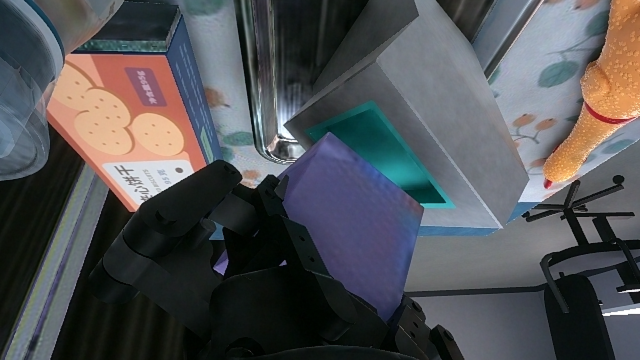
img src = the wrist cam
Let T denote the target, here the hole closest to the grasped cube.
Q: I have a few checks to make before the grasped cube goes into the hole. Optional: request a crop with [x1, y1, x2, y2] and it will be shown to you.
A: [190, 30, 520, 360]
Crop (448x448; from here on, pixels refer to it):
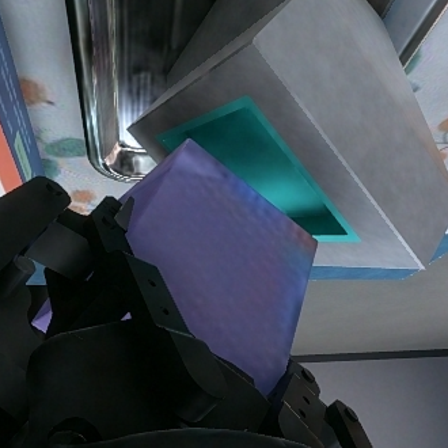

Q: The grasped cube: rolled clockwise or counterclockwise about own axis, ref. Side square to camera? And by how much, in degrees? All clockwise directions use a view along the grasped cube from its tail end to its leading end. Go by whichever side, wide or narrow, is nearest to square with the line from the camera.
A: Clockwise, 19 degrees

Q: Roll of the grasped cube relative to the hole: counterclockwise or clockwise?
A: Counterclockwise

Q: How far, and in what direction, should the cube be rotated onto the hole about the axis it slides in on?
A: 9 degrees clockwise

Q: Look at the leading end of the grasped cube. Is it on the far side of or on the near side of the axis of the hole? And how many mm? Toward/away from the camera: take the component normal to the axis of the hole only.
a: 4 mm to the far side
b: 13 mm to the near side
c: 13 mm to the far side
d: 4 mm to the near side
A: a

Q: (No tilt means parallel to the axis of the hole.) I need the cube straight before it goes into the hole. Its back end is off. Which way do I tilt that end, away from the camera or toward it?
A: Away from the camera.
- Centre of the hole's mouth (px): (245, 182)
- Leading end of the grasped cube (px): (205, 220)
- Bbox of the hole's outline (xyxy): [163, 99, 348, 239]
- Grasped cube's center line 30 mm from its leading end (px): (180, 272)
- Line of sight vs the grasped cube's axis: 53 degrees
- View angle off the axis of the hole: 59 degrees
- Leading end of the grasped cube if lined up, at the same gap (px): (213, 221)
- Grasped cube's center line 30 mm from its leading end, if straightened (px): (164, 269)
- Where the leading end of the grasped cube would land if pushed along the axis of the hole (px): (237, 182)
